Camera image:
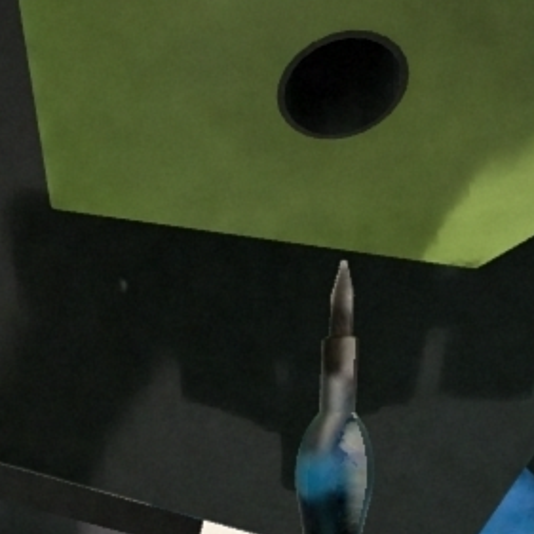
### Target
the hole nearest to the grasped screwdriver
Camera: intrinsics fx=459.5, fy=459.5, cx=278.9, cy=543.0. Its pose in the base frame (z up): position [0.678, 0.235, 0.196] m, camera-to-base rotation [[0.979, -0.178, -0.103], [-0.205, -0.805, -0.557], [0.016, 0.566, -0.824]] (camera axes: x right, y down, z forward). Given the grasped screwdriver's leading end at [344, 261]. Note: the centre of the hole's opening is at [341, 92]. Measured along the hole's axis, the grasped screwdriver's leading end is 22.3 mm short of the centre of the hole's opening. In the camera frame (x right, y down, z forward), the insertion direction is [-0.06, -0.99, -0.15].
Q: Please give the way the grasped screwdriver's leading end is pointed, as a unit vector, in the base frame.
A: [0.21, 0.94, -0.26]
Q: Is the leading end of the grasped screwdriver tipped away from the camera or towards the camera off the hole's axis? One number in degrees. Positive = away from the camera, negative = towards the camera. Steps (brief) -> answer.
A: If it were straight, the grasped screwdriver would be seen about 67° from end-on
It's seen about 78° from end-on
Its tail end leans 78 - 67 = 11° away from the camera, so its leading end points towards the camera
Final answer: -11
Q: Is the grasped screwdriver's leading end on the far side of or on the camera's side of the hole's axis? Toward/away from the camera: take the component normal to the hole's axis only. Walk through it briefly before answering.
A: Leading end at [344, 261], hole at [341, 92]
Gap along the axis ≈ 22.3 mm
Pushed straight in, it lands at [339, 103]
Its miss has a component of 10.6 px away from the camera
Scale that way ≈ 5.29 px/mm
Offset = 10.6 / 5.29 = 2.0 mm
Final answer: Far side
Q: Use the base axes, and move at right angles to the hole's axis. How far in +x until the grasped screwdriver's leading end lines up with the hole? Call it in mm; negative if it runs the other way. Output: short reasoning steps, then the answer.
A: Move right ≈ 0.4 mm, along [0.99, -0.09, 0.13]
Move away from the camera ≈ -2.0 mm, along [0.08, -0.45, -0.89]
x: 0.4 × 0.99 + -2.0 × 0.08 = 0.2 mm
Final answer: 0.2
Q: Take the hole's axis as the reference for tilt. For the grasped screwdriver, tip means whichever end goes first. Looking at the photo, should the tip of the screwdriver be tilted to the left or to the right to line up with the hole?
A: To the left.
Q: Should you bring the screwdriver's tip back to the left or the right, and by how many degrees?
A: The left, 5°
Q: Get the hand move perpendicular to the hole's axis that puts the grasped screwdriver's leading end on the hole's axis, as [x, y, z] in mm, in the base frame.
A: [0.3, 0.9, 1.8]
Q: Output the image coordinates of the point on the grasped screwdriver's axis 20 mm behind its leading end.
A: [337, 393]
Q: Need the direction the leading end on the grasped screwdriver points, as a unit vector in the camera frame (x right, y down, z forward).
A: [0.01, -0.94, -0.33]
